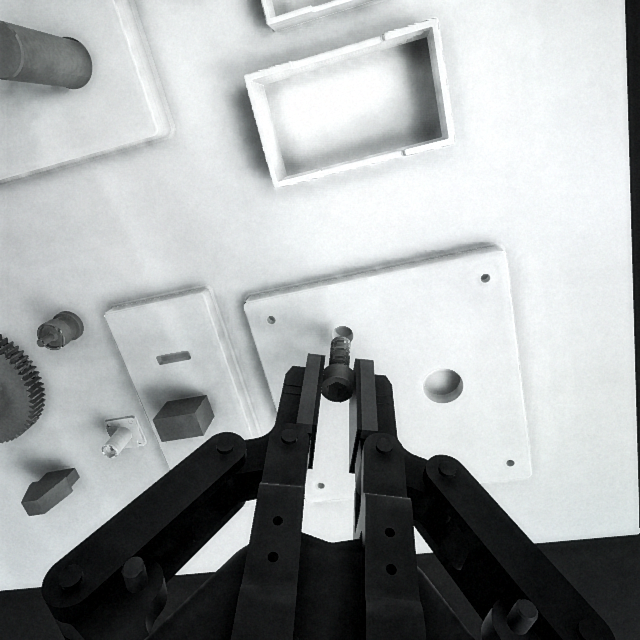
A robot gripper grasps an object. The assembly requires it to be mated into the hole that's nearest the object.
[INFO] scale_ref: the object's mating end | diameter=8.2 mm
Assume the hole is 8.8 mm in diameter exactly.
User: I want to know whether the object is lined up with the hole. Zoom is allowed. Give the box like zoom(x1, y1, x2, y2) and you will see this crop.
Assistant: zoom(290, 300, 390, 400)
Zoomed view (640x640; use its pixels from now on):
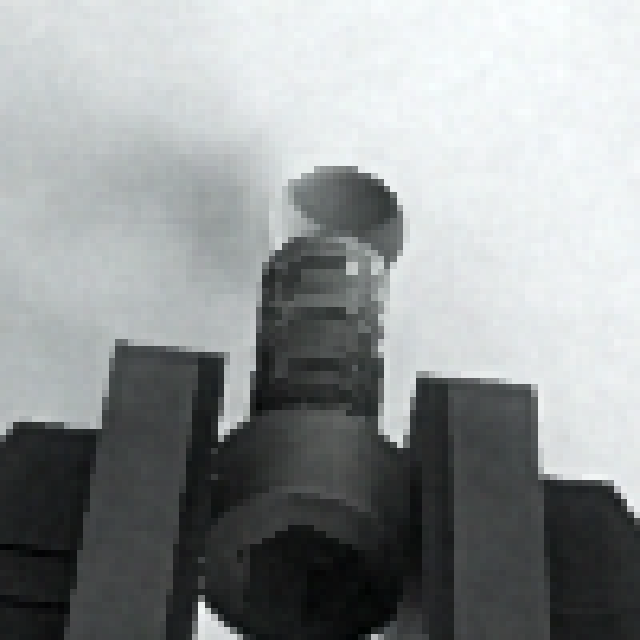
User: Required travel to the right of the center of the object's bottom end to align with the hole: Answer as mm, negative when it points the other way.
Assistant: 0
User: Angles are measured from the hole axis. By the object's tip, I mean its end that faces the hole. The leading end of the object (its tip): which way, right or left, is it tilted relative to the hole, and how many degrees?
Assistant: Left, 4°
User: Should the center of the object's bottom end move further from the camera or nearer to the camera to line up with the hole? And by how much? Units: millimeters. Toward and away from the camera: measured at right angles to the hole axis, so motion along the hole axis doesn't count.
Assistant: 0 mm
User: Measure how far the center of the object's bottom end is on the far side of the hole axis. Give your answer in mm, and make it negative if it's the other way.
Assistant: 0
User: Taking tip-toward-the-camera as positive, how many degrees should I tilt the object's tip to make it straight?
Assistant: -12 degrees
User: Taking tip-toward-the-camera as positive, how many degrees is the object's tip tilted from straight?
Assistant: 12 degrees
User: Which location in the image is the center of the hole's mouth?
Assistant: [337, 228]
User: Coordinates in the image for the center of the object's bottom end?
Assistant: [325, 281]
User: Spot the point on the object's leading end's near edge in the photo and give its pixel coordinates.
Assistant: [335, 230]
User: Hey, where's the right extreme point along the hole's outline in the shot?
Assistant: [403, 240]
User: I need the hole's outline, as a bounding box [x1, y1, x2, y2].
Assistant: [272, 167, 403, 287]
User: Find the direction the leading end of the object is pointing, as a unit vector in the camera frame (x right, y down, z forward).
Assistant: [0.08, -0.56, 0.82]
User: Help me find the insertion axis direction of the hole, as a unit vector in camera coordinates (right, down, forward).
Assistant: [0.12, -0.37, 0.92]
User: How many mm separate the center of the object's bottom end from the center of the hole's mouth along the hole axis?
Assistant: 8 mm
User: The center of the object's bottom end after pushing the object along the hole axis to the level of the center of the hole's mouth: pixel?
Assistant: [334, 230]
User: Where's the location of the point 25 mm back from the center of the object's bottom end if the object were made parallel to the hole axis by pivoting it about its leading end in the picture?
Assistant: [291, 460]
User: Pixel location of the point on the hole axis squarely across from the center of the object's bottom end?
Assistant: [328, 278]
